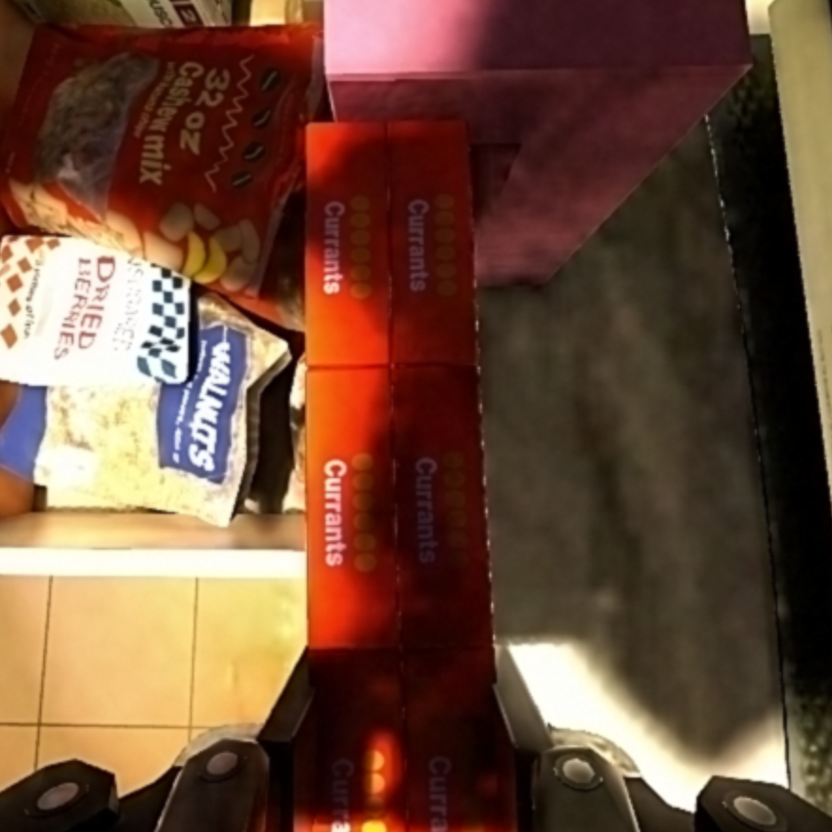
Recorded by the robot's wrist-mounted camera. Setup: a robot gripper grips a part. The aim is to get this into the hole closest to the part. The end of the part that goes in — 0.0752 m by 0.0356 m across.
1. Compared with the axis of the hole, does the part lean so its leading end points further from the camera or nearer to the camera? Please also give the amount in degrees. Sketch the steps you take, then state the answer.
If it were straight, the part would be seen about 63° from end-on
It's seen about 62° from end-on
Its back end leans 63 - 62 = 1° nearer to the camera, so its leading end points further from the camera
Final answer: 1 degree further
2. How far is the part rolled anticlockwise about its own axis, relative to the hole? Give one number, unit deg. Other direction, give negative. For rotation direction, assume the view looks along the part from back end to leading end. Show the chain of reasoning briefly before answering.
Across its leading end, its midline runs from (331, 206) to (450, 203)
Matched to the hole, that would run from (331, 206) to (450, 203)
So it's rolled about 0°
Final answer: 0
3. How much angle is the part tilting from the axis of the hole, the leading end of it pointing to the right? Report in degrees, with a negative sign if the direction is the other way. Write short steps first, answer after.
Leading end at (391, 205)
50 mm back along its center line: (395, 372)
If it were straight, that would be at (395, 372)
The difference has a component of 0.2 px to the left
At about 3.53 px/mm, that's 0.2 / 3.53 = 0.1 mm
Its back end leans asin(0.1 / 50) = 0° that way
Final answer: 0
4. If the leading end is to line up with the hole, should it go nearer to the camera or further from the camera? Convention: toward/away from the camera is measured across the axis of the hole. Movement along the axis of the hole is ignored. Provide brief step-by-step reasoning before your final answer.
Leading end at (391, 205), hole at (434, 217)
Gap along the axis ≈ 2.2 mm
Pushed straight in, it lands at (390, 197)
Its miss has a component of 21.4 px nearer to the camera
Scale that way ≈ 1.55 px/mm
Offset = 21.4 / 1.55 = 13.8 mm
Final answer: further
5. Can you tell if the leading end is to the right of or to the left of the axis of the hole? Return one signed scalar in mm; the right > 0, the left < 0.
-13.4
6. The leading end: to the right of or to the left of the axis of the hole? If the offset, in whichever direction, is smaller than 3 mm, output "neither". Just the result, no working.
left
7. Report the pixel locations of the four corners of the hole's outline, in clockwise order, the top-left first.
(371, 146), (522, 142), (473, 259), (382, 262)
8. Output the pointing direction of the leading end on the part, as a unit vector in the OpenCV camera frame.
[-0.03, -0.99, 0.12]
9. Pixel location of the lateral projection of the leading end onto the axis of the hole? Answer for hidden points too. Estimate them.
(435, 223)
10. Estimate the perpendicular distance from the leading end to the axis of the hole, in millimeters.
19.2
